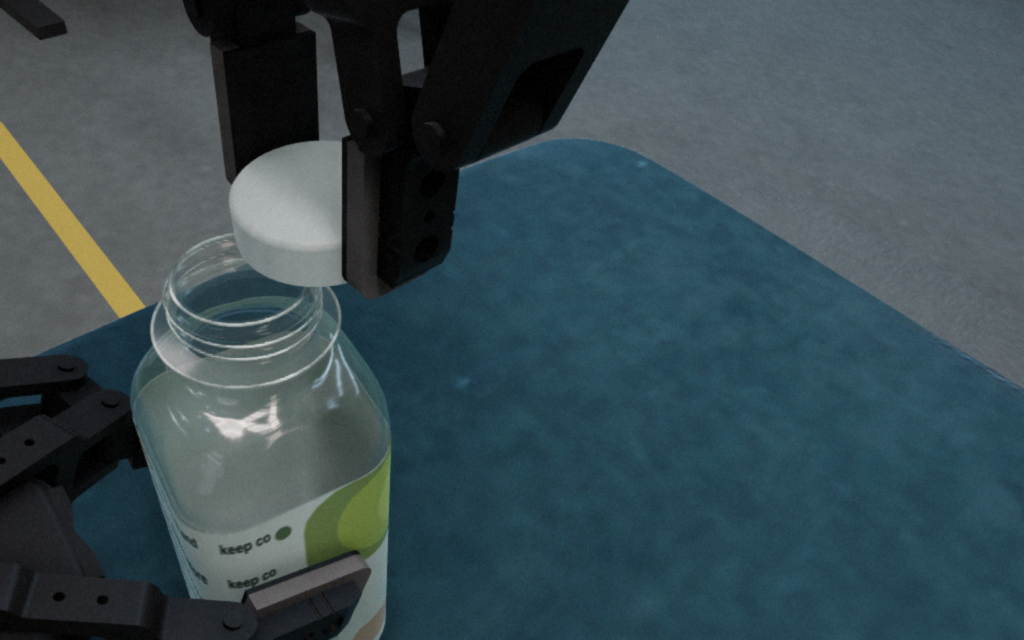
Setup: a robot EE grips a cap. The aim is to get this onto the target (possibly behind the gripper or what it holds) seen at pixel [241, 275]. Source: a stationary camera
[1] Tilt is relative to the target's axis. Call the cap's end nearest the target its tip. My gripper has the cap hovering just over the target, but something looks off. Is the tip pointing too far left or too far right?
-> Too far right.
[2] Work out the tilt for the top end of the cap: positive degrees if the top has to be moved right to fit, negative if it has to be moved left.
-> +3.6°
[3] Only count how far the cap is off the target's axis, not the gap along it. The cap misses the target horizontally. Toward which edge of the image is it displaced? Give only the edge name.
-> right
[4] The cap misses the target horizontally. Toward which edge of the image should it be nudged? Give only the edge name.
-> left
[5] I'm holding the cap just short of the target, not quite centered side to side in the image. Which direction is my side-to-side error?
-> Rightward.
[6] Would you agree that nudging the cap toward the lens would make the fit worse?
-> No
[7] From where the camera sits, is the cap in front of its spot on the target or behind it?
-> behind
